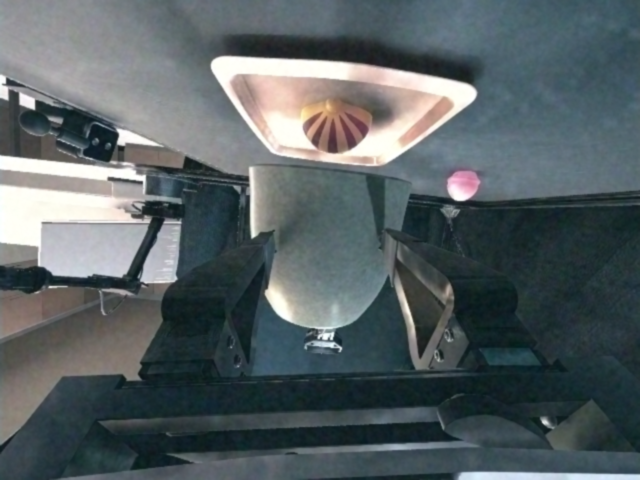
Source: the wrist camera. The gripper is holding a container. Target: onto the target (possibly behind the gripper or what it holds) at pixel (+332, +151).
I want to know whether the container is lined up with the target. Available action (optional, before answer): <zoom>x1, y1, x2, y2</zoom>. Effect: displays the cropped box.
<zoom>210, 40, 470, 300</zoom>
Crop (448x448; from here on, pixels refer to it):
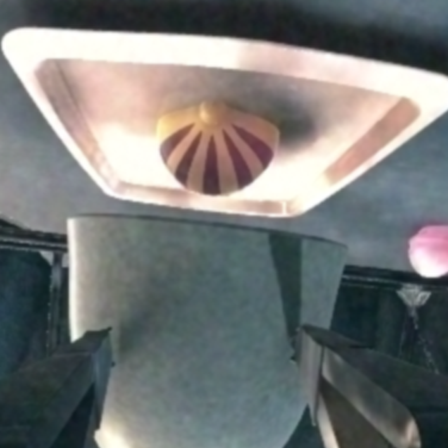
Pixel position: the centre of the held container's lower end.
(207, 233)
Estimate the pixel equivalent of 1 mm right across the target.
2.1
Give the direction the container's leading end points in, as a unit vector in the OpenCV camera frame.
[0.10, -0.98, -0.18]
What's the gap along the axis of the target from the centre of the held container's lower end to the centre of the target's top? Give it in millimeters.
20.5 mm
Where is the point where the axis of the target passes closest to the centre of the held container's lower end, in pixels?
(205, 236)
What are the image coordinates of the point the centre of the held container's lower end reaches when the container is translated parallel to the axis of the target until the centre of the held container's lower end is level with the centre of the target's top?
(211, 188)
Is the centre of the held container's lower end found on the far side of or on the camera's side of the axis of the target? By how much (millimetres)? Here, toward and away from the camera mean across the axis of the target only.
Unclear from this view: somewhere between 12.0 mm to the camera's side and 2.0 mm to the far side. A closer look or another angle would help.
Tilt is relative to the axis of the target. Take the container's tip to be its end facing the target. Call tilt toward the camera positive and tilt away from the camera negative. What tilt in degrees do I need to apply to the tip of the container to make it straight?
-4°
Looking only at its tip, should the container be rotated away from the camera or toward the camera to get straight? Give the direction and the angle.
Away from the camera, 4°
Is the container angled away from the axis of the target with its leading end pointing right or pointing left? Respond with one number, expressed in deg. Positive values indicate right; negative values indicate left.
0
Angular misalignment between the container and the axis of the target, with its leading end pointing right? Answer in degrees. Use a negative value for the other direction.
0
